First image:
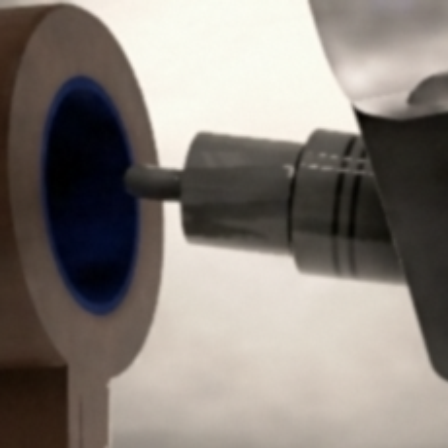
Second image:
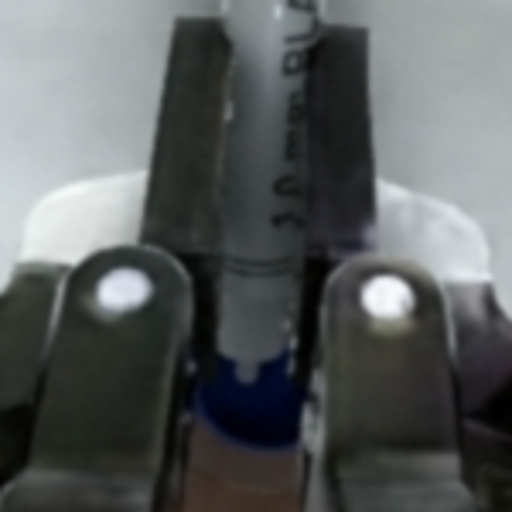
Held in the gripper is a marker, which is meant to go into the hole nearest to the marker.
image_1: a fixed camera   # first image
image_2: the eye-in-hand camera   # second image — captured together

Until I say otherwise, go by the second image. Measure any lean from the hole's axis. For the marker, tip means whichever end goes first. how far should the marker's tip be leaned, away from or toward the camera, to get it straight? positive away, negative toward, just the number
+11°

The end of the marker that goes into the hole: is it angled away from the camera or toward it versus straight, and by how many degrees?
Toward the camera, 11°

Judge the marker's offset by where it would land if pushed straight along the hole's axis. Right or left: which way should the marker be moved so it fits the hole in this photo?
right

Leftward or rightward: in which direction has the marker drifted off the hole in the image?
Leftward

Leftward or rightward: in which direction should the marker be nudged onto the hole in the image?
Rightward
